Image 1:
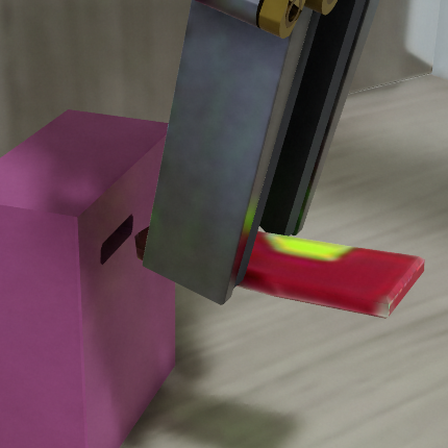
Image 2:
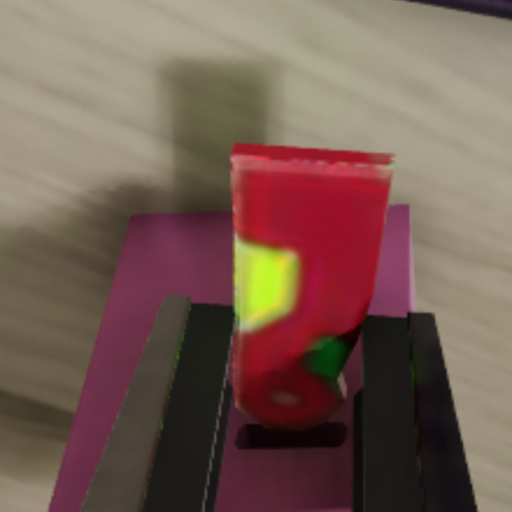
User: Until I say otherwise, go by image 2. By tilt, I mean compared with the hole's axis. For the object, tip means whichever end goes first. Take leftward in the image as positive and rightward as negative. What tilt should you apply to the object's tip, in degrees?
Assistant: -9°

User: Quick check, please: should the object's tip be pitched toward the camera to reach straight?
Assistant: Yes

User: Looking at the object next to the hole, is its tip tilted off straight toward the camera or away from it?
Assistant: Its tip is tilted off away from the camera.

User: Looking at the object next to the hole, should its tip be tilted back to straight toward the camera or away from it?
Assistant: Its tip should be tilted back toward the camera.

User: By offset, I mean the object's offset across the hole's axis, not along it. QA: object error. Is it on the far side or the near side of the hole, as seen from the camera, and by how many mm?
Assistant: Near side, 2 mm

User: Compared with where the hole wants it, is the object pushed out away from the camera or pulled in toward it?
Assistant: Pulled in

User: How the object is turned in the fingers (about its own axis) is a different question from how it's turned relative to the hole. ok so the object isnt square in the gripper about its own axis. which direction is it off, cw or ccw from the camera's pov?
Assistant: ccw

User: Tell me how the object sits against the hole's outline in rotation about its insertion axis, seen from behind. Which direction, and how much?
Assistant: Counterclockwise, 2 degrees

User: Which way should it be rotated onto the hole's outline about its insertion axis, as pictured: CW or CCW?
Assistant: CW

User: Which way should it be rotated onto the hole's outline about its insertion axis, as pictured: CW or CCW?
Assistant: CW
